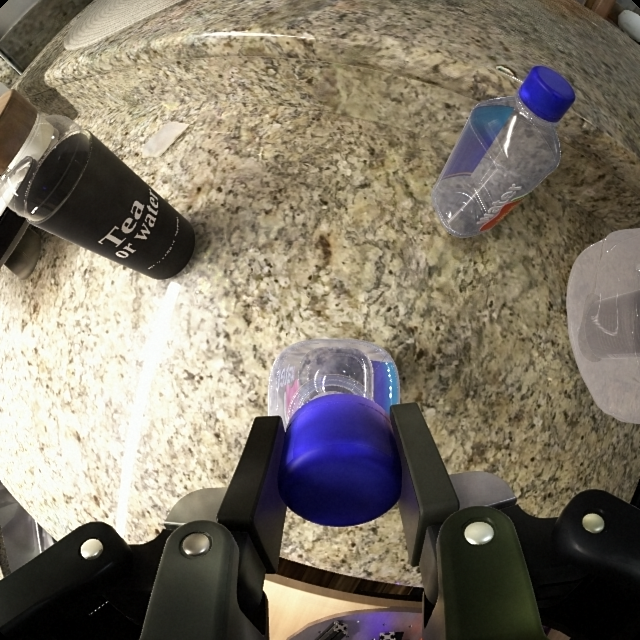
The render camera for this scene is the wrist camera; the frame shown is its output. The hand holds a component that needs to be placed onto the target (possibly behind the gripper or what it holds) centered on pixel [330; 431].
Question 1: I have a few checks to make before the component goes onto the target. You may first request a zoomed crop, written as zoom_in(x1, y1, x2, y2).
zoom_in(250, 370, 410, 530)
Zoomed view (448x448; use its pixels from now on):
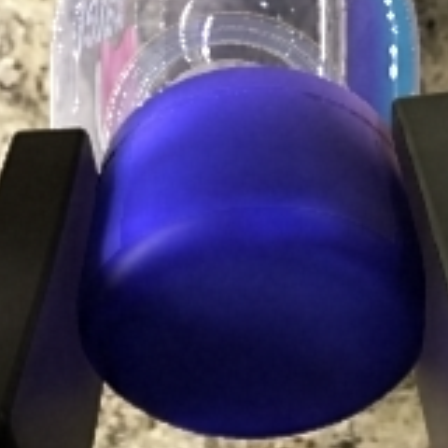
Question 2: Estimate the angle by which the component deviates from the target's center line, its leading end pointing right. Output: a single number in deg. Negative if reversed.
-2
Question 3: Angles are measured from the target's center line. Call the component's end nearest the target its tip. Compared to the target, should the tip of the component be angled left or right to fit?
Right.
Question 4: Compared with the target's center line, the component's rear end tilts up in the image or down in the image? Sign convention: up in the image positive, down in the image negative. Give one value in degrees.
-23
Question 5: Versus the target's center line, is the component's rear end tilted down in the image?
Yes
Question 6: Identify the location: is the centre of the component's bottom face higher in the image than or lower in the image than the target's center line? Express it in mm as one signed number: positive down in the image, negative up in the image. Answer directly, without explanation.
0
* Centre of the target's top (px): [226, 171]
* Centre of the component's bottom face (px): [252, 193]
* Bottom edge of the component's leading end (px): [249, 299]
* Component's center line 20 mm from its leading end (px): [257, 339]
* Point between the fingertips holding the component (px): [251, 193]
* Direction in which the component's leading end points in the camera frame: [0.03, -0.28, 0.96]
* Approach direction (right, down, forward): [0.07, 0.12, 0.99]
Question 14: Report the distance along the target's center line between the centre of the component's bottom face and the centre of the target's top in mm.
Can't tell exactly when looking along the axis: probably 5 to 16 mm. A side view would help.
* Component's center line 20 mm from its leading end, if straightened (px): [250, 260]
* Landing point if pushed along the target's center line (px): [252, 173]
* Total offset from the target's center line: 3 mm
